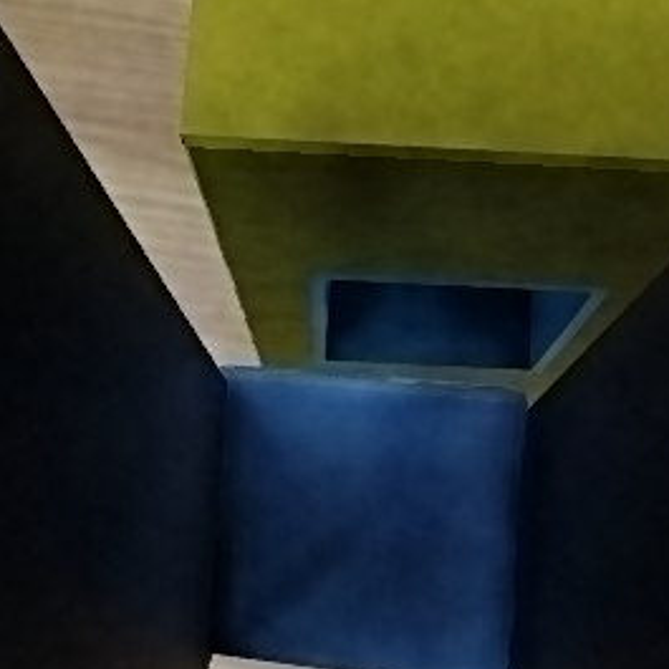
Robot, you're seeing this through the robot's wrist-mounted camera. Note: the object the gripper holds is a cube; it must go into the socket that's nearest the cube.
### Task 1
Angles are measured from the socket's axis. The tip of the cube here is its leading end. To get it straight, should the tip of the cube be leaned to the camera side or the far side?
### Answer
Lean it 16° to the far side.

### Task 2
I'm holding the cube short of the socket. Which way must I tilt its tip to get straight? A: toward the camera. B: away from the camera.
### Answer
B

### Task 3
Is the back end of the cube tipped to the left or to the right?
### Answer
left

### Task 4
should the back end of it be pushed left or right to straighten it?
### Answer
right

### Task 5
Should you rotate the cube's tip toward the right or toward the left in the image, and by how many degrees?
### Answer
Toward the left, 2°

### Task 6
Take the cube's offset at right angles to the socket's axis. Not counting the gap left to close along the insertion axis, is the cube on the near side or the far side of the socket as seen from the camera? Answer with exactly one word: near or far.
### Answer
near

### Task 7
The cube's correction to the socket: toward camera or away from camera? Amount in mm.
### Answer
Away from camera, 19 mm.

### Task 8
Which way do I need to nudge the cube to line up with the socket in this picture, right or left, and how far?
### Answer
Right, 6 mm

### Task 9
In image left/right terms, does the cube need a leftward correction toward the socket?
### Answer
No
